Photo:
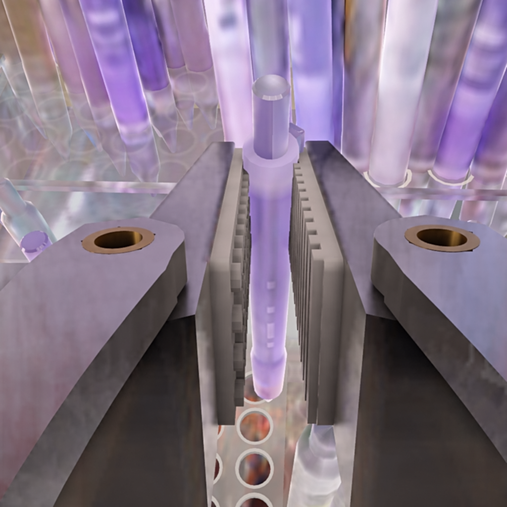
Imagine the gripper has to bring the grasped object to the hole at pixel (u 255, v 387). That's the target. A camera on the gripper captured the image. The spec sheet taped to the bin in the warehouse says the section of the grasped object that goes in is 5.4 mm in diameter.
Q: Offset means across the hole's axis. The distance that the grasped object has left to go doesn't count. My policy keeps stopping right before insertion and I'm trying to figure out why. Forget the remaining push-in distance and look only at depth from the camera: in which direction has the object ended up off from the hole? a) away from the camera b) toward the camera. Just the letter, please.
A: b

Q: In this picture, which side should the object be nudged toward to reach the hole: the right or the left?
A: It should be nudged toward the left.

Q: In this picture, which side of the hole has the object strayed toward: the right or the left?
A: It has strayed toward the right.

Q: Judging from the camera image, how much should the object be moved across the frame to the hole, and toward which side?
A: 4.7 mm toward the left
